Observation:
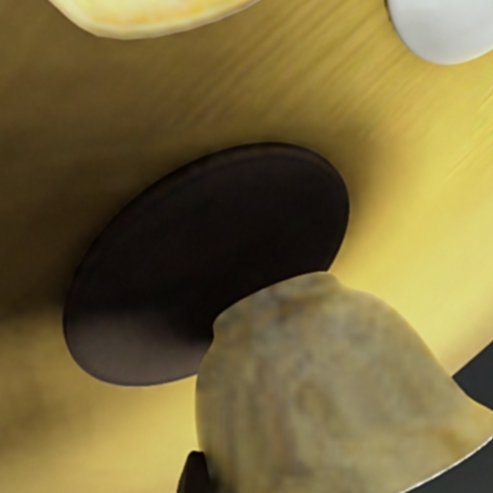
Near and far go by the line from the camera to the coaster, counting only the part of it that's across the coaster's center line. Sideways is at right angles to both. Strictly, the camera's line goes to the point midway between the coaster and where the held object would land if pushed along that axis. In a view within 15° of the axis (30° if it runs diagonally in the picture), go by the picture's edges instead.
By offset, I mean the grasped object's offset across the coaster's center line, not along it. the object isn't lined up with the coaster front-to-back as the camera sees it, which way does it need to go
back, away from the camera
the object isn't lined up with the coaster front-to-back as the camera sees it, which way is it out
forward, toward the camera
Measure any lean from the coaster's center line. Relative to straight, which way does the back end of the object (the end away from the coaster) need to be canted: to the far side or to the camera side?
Camera side
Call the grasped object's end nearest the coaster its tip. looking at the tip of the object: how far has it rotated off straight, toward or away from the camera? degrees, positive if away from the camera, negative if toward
-15°
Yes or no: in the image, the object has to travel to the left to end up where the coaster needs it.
Yes
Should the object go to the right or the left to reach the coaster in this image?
The left
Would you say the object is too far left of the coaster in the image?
No
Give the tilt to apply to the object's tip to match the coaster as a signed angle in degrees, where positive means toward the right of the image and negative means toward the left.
-14°
